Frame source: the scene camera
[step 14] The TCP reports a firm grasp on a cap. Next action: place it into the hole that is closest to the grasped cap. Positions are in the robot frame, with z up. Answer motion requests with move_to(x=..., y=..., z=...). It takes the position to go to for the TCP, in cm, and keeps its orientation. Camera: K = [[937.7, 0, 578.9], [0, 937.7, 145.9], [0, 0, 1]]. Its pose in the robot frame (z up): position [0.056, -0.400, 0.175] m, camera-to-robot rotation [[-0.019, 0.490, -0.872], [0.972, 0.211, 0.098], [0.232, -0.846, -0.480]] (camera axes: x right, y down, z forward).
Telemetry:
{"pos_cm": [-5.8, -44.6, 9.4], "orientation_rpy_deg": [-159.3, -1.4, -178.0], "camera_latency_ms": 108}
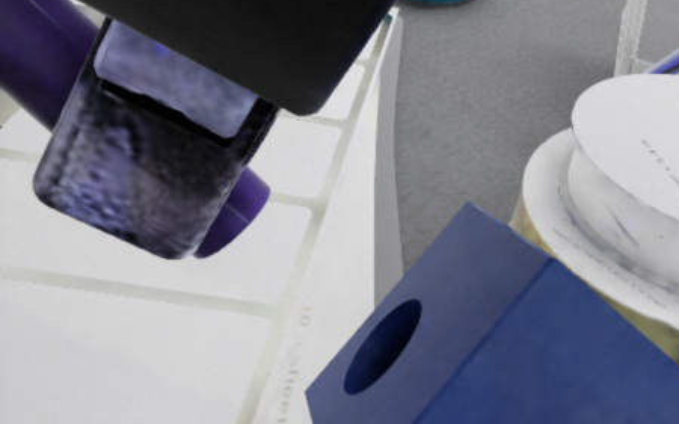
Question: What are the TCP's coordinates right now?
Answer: [-5.8, -44.6, 9.4]

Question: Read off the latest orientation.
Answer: [-159.3, -1.4, -178.0]

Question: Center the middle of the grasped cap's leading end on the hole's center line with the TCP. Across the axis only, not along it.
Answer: move_to(x=-5.2, y=-44.4, z=9.7)
